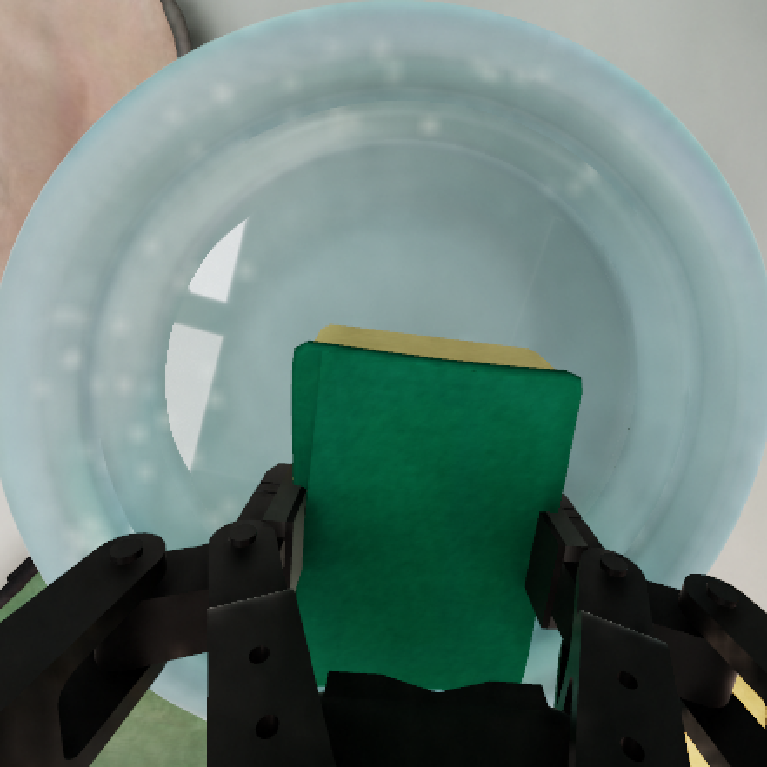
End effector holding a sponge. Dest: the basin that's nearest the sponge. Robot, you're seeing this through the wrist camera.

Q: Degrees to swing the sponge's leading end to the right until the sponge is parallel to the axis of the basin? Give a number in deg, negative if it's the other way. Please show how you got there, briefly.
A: Leading end at [415, 479]
30 mm back along its center line: [416, 545]
If it were straight, that would be at [428, 538]
The difference has a component of 13.8 px to the left
At about 4.01 px/mm, that's 13.8 / 4.01 = 3.4 mm
Its rear end leans asin(3.4 / 30) = 7° that way, so its leading end points to the right
So: -7

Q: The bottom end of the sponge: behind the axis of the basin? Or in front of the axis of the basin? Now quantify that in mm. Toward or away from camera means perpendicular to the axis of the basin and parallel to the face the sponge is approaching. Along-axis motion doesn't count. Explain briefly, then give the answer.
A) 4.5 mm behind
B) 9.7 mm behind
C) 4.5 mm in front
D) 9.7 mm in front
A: Leading end at [415, 479], basin at [413, 419]
Gap along the axis ≈ 25.0 mm
Pushed straight in, it lands at [407, 446]
Its miss has a component of 24.2 px away from the viewer
Scale that way ≈ 2.5 px/mm
Offset = 24.2 / 2.5 = 9.7 mm
So: B

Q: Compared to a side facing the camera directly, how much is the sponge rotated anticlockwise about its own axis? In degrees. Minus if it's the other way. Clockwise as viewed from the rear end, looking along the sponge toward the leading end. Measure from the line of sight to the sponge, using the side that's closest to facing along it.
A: -7

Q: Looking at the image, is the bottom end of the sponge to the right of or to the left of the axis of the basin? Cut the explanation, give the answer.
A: left

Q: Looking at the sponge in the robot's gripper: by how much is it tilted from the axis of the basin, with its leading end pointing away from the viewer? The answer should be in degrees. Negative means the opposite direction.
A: -2
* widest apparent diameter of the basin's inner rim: 589 px
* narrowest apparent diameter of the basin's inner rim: 557 px
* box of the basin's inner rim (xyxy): [100, 99, 684, 661]
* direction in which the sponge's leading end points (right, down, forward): [-0.01, -0.26, 0.97]
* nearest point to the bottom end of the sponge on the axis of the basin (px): [422, 447]
